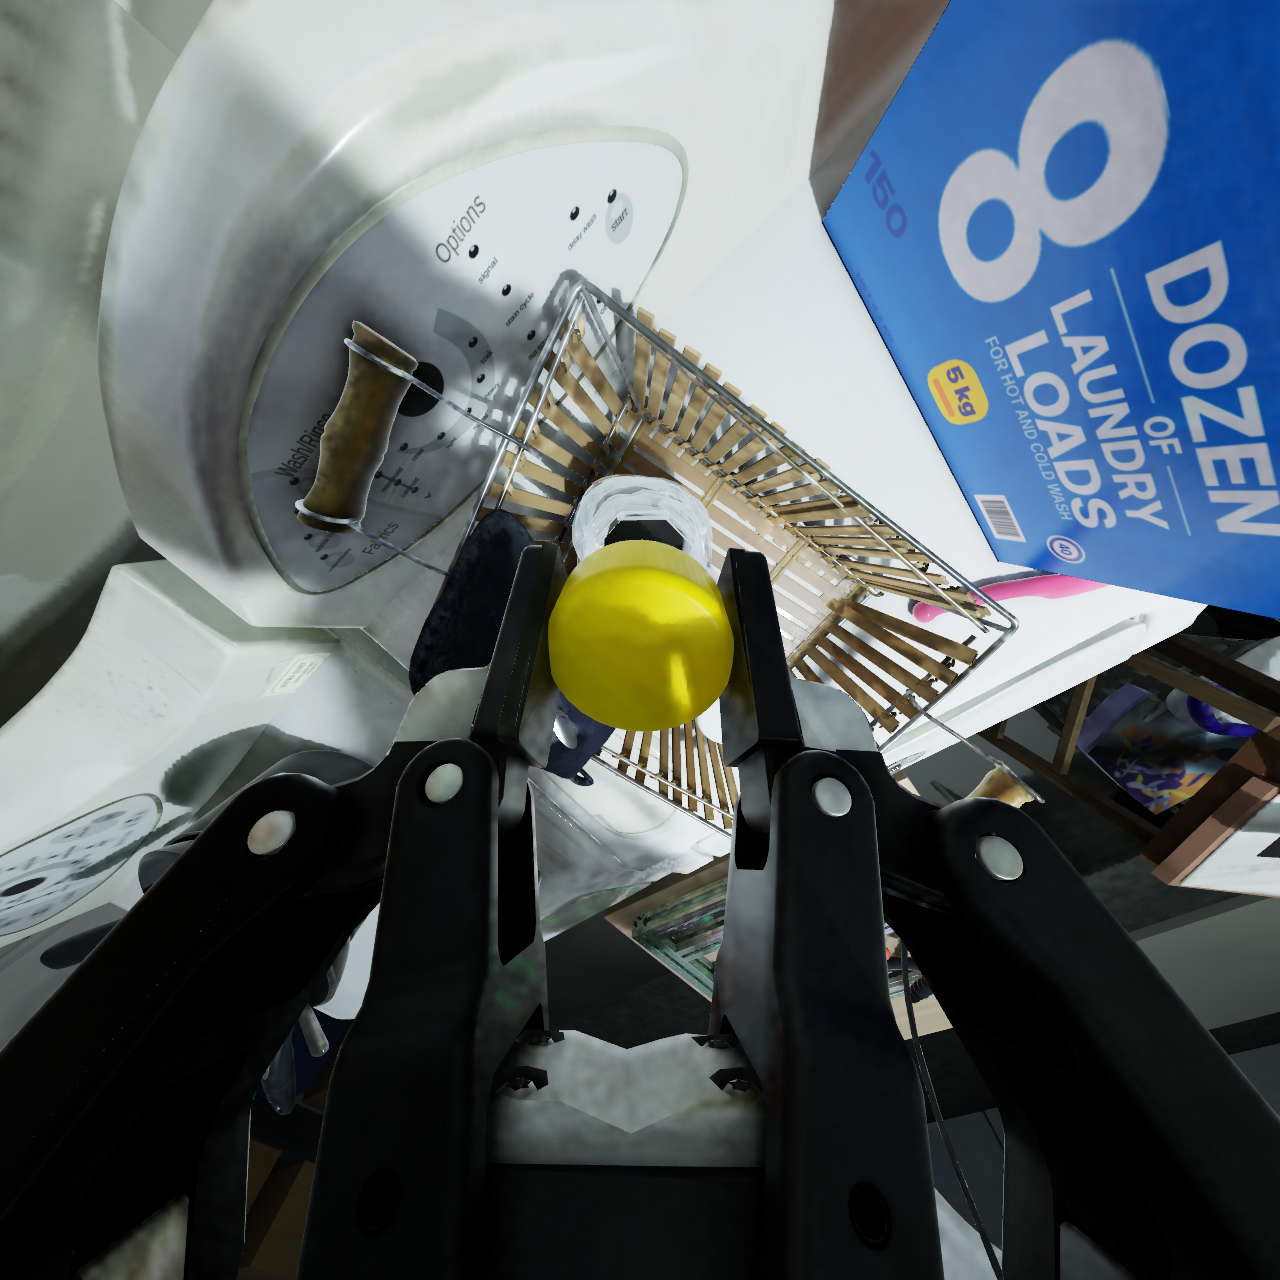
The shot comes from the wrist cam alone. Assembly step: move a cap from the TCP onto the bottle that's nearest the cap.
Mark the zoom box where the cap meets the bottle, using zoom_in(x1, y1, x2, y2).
zoom_in(510, 450, 820, 760)
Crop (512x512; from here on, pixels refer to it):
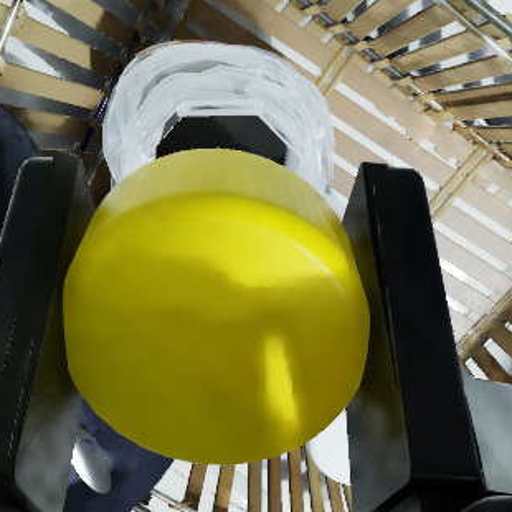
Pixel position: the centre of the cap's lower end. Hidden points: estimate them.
(217, 283)
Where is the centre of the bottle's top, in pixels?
(221, 207)
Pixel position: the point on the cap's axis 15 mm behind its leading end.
(214, 347)
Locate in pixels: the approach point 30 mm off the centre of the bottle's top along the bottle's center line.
(212, 272)
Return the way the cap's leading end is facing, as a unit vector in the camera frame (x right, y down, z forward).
[0.03, -0.51, 0.86]
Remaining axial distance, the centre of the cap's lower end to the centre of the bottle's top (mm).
Hard to tell when looking along the axis: probably 8 to 19 mm. A side view would help.
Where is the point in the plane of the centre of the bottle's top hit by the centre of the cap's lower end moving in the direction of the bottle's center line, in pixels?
(221, 252)
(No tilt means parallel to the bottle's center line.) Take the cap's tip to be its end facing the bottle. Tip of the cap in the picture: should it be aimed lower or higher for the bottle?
lower
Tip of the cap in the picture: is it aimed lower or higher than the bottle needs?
higher
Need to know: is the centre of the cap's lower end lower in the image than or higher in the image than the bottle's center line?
lower
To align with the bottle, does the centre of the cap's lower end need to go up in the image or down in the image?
up
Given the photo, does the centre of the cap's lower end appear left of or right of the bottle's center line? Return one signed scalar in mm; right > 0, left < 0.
-0.1
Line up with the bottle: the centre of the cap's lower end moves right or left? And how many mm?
right, 0.1 mm
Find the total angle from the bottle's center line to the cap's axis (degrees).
8°
